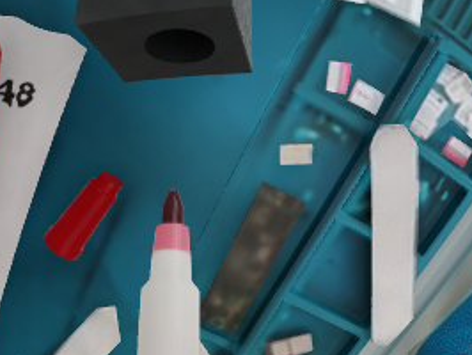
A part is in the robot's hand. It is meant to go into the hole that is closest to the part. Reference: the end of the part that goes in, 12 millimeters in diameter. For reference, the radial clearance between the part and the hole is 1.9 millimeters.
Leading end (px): [173, 189]
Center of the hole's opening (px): [179, 46]
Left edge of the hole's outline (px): [143, 46]
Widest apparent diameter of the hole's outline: 72 px
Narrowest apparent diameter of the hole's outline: 34 px
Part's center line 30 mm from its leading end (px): [168, 331]
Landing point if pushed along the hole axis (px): [178, 46]
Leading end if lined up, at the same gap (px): [174, 189]

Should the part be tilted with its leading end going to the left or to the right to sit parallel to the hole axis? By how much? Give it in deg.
0°

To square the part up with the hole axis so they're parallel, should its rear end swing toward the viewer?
No

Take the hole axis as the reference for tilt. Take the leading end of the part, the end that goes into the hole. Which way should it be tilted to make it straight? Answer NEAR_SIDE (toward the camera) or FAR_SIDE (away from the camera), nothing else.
NEAR_SIDE
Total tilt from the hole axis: 5°
